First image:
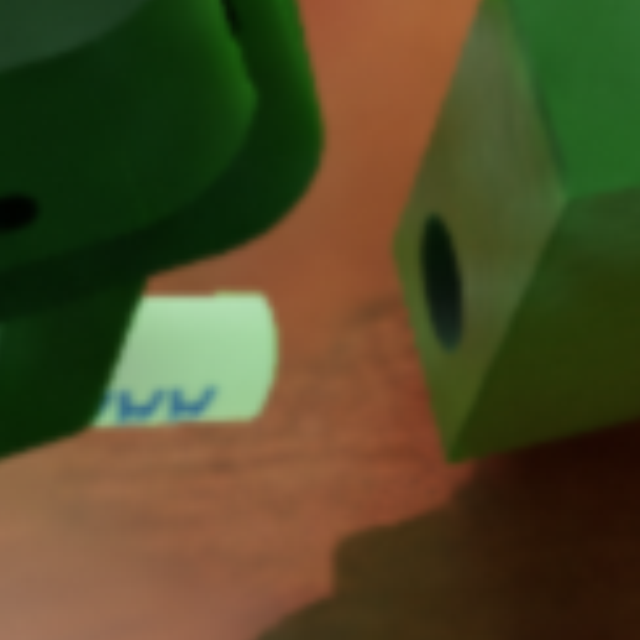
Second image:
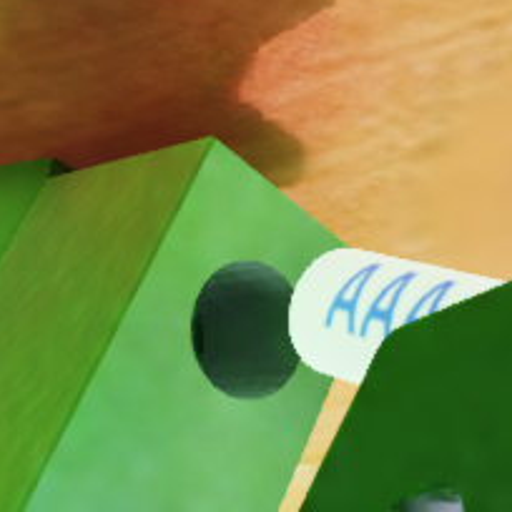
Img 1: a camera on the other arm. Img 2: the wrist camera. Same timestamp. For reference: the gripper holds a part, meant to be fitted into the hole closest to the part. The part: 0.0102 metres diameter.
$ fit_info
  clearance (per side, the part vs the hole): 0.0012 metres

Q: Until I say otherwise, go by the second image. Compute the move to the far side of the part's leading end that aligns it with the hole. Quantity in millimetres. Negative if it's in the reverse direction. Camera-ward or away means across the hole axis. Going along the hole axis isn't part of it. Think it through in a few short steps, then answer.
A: The second image: leading end at [337, 310], hole at [249, 329]
The first image: leading end at [258, 355], hole at [441, 283]
Let g be the gap along the axis, d the offset away from the second image's camera, and s the offset downward in the second image
s ≈ -0.9 mm
In the second image it looks 7.2 mm out along the axis: 0.59 g + 0.8 d = 7.2
In the first image it looks 16.3 mm out along the axis: 0.96 g + 0.23 d - 0.14 s = 16.3
Solving: g = 17.8 mm, d = -4.2 mm
Answer: 4.2

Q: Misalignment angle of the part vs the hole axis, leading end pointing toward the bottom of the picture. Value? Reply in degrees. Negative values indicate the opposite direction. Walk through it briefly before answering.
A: Leading end at [337, 310]
10 mm back along its center line: [416, 332]
If it were straight, that would be at [421, 301]
The difference has a component of 29.8 px toward the bottom of the picture
At about 13.25 px/mm, that's 29.8 / 13.25 = 2.2 mm
Its rear end leans asin(2.2 / 10) = 13° that way, so its leading end points toward the top of the picture
Answer: -13
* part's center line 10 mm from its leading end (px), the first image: [143, 360]
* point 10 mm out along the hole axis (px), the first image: [334, 305]
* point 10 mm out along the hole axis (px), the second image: [318, 323]
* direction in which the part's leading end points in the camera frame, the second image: [-0.65, -0.08, 0.76]
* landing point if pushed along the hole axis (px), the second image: [210, 323]
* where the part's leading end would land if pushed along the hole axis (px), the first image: [455, 313]

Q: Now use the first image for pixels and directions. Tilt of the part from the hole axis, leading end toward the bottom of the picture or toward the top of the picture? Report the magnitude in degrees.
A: down, 9°

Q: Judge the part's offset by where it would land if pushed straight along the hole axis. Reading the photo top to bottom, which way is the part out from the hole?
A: Toward the bottom

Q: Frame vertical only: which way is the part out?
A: Toward the bottom
